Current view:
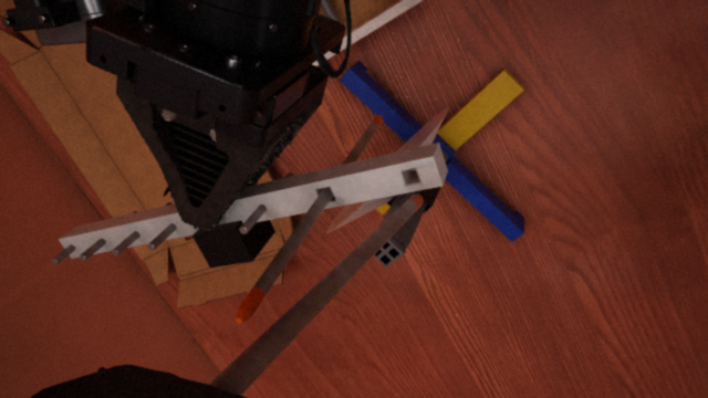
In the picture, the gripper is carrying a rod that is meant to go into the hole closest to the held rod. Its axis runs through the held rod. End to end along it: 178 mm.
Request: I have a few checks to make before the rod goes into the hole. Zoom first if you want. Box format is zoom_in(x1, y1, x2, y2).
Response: zoom_in(360, 140, 480, 260)
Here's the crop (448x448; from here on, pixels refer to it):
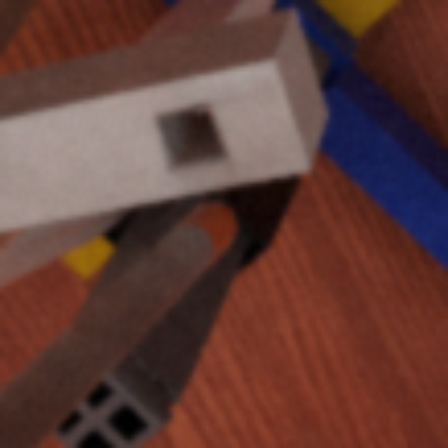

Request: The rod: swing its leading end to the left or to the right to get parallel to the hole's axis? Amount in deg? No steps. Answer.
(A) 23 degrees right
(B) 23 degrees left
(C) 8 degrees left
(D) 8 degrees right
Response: C

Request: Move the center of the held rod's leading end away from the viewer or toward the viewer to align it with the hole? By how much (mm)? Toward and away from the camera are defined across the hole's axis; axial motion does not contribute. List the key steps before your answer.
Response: Leading end at (222, 216), hole at (189, 138)
Gap along the axis ≈ 2.5 mm
Pushed straight in, it lands at (226, 206)
Its miss has a component of 47.6 px away from the viewer
Scale that way ≈ 7.96 px/mm
Offset = 47.6 / 7.96 = 6.0 mm
Answer: 6.0 mm toward

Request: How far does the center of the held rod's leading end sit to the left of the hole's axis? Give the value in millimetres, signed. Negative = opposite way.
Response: -6.7

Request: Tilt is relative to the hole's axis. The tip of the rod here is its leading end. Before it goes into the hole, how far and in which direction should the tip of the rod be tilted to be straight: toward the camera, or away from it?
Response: 12° toward the camera

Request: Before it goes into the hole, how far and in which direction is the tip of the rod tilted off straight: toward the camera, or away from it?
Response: 12° away from the camera

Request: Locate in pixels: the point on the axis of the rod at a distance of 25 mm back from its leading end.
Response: (162, 276)

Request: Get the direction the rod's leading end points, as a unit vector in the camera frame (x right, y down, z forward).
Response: [0.35, -0.24, 0.91]

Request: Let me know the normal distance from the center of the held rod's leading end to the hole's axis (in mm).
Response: 9.0
